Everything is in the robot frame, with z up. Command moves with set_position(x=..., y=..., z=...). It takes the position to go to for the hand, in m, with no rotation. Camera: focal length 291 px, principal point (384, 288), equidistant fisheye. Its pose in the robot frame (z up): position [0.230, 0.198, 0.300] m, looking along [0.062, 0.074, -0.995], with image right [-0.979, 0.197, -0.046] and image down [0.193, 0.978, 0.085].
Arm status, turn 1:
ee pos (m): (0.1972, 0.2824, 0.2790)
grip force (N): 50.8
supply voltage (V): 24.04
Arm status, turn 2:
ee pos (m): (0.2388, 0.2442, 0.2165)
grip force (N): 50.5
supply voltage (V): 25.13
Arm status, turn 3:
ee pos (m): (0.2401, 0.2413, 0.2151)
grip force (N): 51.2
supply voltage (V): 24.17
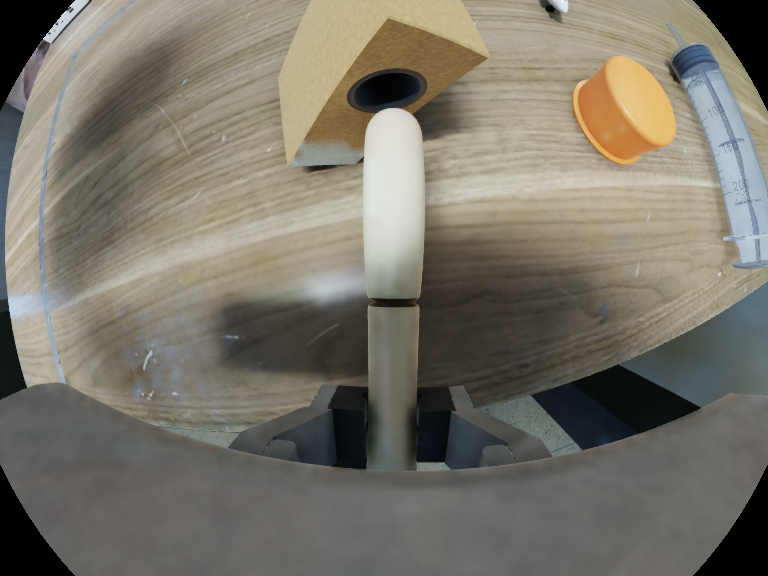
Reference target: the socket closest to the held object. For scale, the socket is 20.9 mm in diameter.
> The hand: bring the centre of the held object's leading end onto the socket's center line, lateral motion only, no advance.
set_position(x=0.2403, y=0.2413, z=0.2154)
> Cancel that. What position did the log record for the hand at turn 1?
(0.1972, 0.2824, 0.2790)
